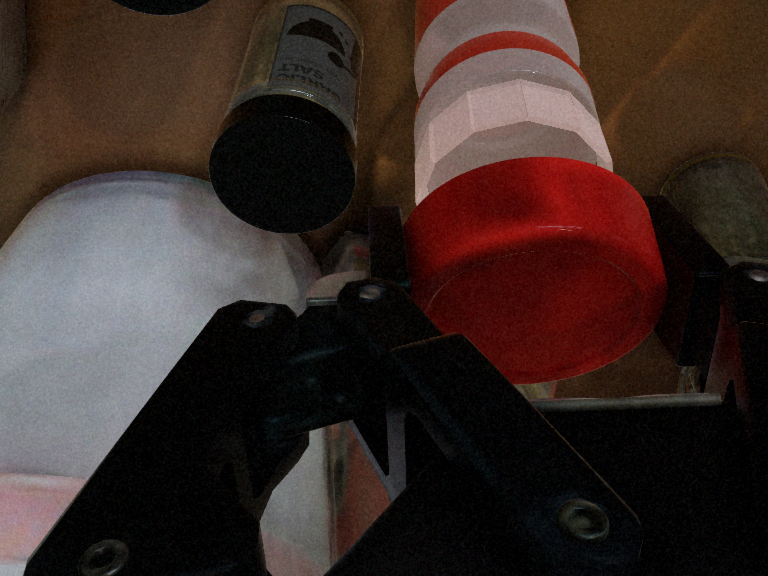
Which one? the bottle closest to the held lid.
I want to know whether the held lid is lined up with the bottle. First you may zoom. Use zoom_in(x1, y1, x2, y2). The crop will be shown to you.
zoom_in(320, 60, 690, 430)
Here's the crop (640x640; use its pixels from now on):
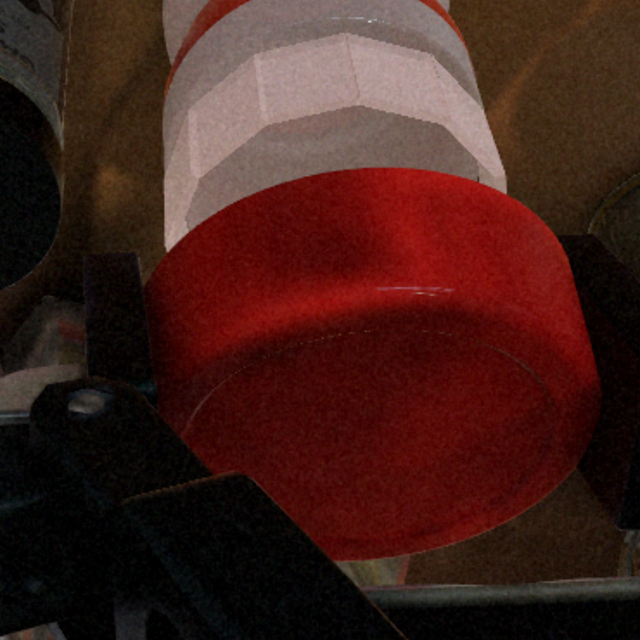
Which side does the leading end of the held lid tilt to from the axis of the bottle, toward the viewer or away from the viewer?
Toward
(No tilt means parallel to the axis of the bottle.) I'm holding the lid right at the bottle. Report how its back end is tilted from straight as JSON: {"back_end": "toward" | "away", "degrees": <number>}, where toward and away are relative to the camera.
{"back_end": "away", "degrees": 6.6}
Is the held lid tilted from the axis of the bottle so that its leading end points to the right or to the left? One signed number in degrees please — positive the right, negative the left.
1.3
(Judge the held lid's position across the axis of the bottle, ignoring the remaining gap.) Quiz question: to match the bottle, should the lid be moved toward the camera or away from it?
Away from it
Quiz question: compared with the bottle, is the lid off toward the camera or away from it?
Toward it
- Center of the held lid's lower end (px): [348, 326]
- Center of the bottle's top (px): [337, 245]
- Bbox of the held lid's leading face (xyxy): [135, 166, 570, 449]
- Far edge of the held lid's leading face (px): [370, 448]
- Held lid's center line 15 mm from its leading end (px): [361, 421]
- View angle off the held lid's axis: 49.6°
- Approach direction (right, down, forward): [0.02, -0.71, 0.70]
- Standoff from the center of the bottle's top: 21 mm
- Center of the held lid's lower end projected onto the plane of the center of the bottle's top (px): [331, 224]
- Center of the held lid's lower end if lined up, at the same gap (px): [355, 348]
